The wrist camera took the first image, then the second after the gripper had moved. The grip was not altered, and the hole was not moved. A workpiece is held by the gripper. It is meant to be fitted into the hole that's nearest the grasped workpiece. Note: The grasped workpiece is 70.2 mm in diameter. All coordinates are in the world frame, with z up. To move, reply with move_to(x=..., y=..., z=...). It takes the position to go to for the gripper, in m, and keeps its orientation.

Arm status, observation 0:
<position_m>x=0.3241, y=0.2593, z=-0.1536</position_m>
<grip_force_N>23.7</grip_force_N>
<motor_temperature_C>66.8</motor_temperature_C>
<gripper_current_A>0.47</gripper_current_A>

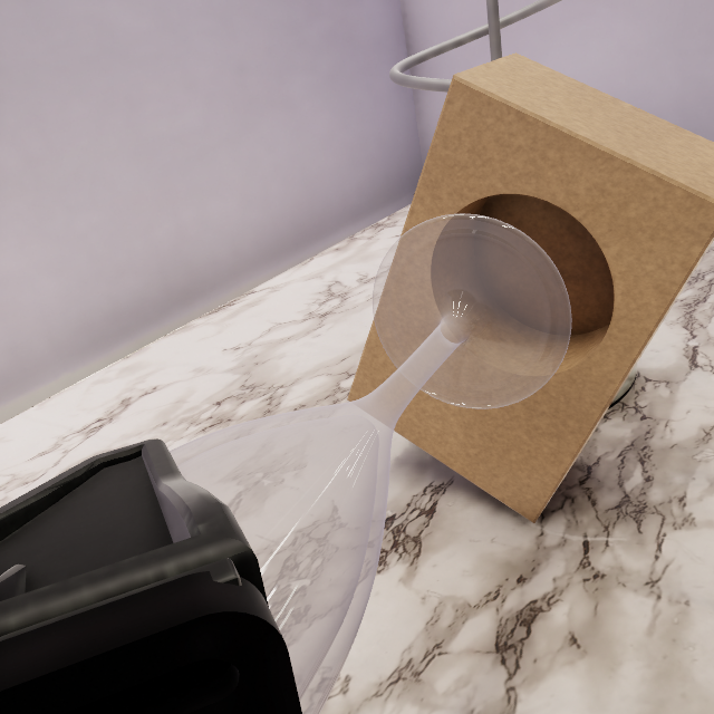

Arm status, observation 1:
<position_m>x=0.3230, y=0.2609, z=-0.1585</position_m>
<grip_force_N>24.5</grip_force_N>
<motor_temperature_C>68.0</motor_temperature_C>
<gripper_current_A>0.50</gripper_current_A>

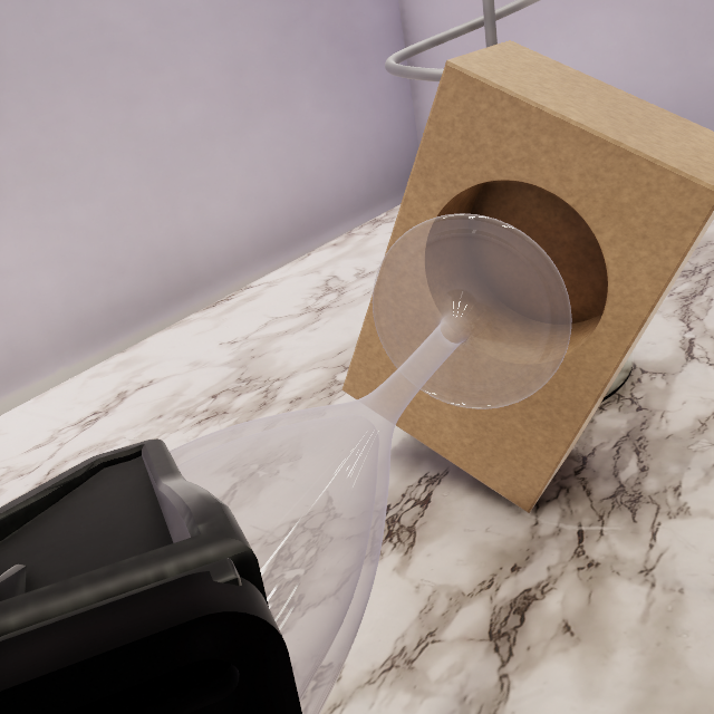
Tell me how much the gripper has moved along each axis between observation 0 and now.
x=-0.0011, y=0.0016, z=-0.0049

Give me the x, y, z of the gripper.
x=0.3230, y=0.2609, z=-0.1585

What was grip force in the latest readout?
24.5 N
